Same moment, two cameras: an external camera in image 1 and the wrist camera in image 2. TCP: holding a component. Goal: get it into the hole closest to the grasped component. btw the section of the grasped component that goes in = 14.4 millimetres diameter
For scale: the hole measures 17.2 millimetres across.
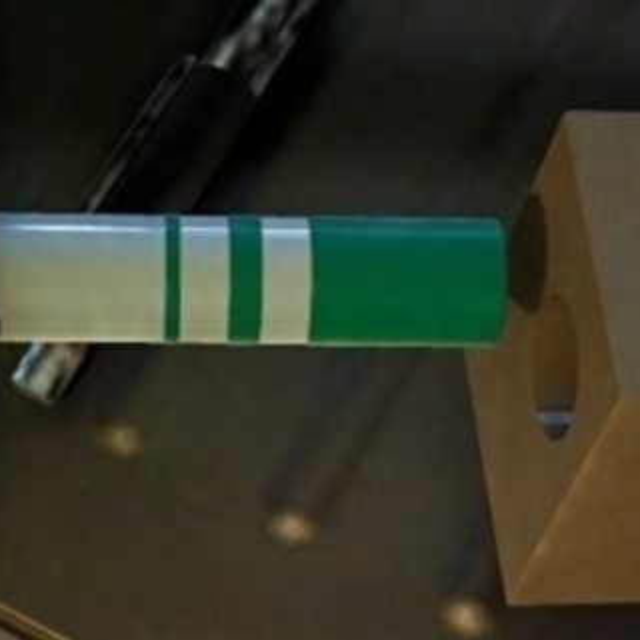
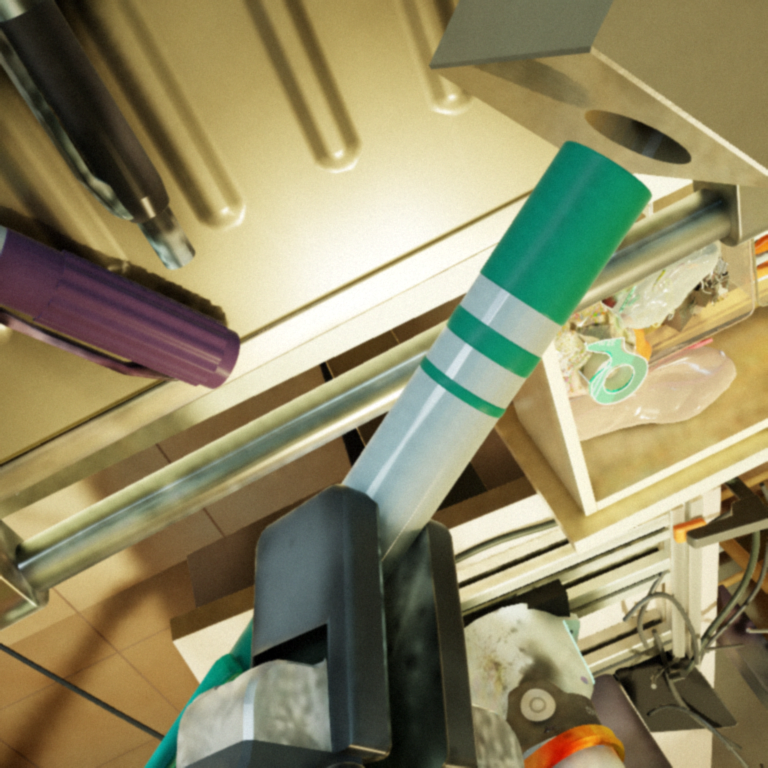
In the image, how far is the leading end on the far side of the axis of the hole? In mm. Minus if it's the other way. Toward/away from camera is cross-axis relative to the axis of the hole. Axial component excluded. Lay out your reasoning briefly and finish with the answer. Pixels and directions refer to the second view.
The second view: leading end at [609, 168], hole at [636, 137]
The first view: leading end at [497, 283], hole at [554, 367]
Let g be the gap along the axis, d the offset away from the second view's camera, and s the offset to the right in the second view
s ≈ -1.6 mm
In the second view it looks 5.1 mm out along the axis: 0.97 g + 0.24 d = 5.1
In the first view it looks -9.6 mm across the axis (down is positive): 0.9 d + 0.44 s = -9.6
Solving: g = 7.7 mm, d = -9.9 mm
Answer: -9.9

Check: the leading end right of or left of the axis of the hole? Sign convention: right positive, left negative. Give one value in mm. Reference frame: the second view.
-1.6

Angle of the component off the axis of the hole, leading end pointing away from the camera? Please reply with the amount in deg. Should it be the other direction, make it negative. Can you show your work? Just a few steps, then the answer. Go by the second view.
If it were straight, the component would be seen about 78° from end-on
It's seen about 81° from end-on
Its rear end leans 81 - 78 = 3° away from the camera, so its leading end points toward the camera
Answer: -3

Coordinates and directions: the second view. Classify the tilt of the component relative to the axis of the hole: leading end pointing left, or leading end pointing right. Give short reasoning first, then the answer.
Leading end at [609, 168]
50 mm back along its center line: [415, 456]
If it were straight, that would be at [451, 482]
The difference has a component of 43.9 px left
At about 6.75 px/mm, that's 43.9 / 6.75 = 6.5 mm
Its rear end leans asin(6.5 / 50) = 7° that way, so its leading end points right
Answer: right
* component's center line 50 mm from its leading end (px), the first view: [54, 277]
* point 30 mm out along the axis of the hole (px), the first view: [301, 368]
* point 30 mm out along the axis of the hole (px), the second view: [545, 318]
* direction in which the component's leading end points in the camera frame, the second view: [0.54, -0.82, -0.19]
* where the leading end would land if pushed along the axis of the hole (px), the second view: [635, 116]
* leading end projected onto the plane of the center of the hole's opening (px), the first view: [562, 283]

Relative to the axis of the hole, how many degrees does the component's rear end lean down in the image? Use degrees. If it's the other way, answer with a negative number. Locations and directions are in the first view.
0
